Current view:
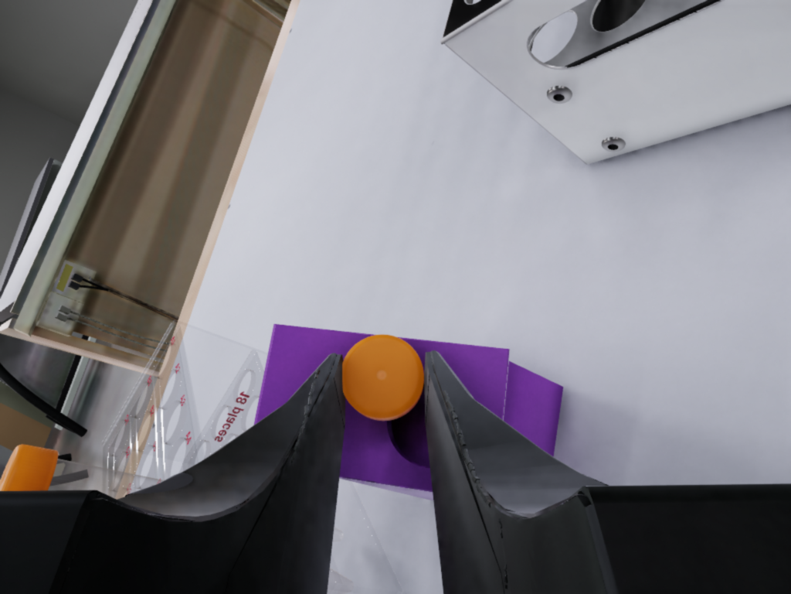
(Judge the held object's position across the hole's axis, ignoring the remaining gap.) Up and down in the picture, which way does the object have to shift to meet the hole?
Down

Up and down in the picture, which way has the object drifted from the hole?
Up

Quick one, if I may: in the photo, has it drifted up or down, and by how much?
Up, 10 mm

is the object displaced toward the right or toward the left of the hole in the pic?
toward the left

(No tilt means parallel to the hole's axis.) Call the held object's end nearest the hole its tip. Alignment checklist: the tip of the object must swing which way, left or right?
right

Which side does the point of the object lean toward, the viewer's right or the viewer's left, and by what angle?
The viewer's left, 8°
